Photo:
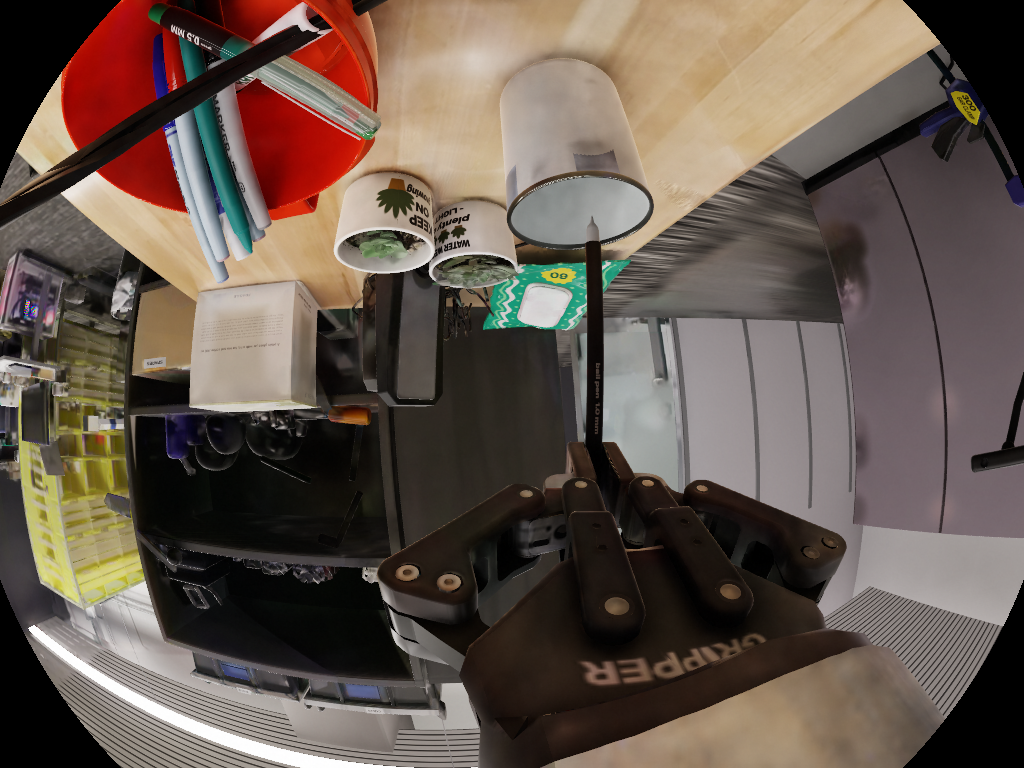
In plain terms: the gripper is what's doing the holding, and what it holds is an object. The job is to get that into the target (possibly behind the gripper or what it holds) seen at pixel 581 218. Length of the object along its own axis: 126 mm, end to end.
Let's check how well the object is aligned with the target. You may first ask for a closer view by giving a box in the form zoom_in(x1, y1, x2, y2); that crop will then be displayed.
zoom_in(450, 40, 710, 300)
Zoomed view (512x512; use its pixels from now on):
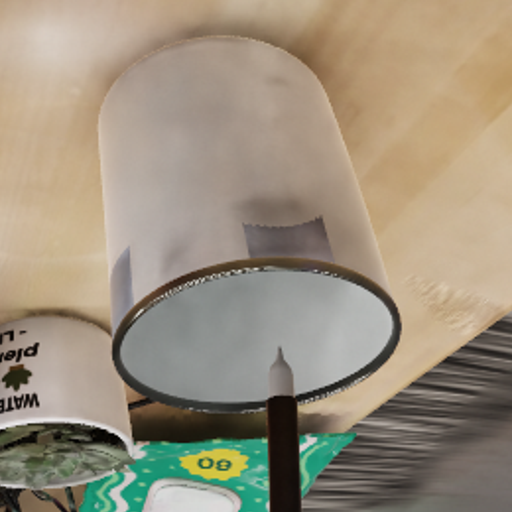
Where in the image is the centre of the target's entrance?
(259, 351)
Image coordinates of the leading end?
(279, 346)
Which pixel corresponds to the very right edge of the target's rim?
(395, 335)
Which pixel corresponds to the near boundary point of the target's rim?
(242, 272)
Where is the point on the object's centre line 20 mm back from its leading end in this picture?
(282, 420)
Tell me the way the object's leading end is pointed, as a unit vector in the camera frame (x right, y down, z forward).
[0.02, -1.00, 0.05]
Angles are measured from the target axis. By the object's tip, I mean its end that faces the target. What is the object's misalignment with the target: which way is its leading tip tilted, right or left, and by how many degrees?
Right, 6 degrees
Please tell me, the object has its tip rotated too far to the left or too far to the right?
Too far to the right.
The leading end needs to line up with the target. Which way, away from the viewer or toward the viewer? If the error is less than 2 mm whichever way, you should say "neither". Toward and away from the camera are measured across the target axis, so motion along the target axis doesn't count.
away
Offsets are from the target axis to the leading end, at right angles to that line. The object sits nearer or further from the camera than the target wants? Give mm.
Nearer, 7.5 mm.
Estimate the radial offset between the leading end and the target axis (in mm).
9.1
